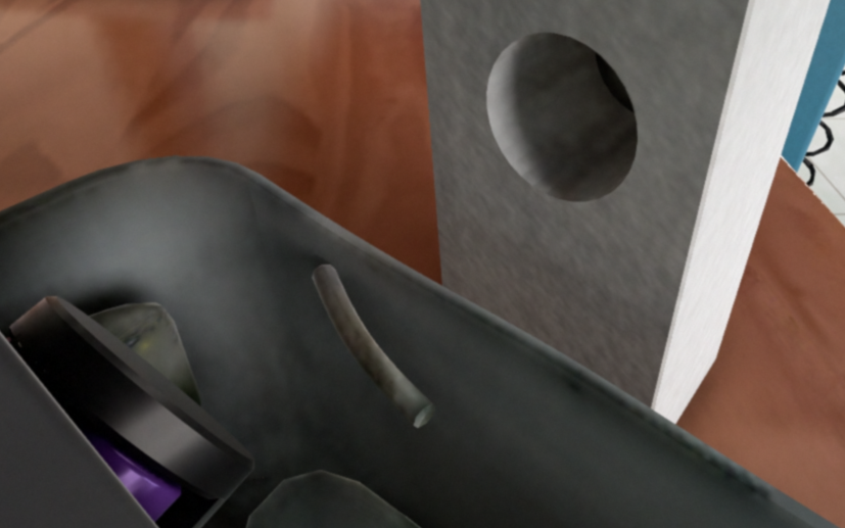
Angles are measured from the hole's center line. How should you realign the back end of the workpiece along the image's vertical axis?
Tilt it up
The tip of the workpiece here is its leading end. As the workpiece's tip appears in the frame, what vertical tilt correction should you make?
Tip tilted down
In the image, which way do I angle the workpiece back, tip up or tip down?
Tip down
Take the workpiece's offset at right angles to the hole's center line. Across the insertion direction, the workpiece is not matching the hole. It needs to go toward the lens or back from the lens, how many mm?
Toward the lens, 3.3 mm.
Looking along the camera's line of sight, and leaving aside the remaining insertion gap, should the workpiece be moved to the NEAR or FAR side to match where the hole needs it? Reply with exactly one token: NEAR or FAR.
NEAR
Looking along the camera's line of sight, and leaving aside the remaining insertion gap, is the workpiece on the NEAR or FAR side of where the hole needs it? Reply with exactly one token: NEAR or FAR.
FAR
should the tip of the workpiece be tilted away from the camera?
yes
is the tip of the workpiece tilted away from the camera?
no
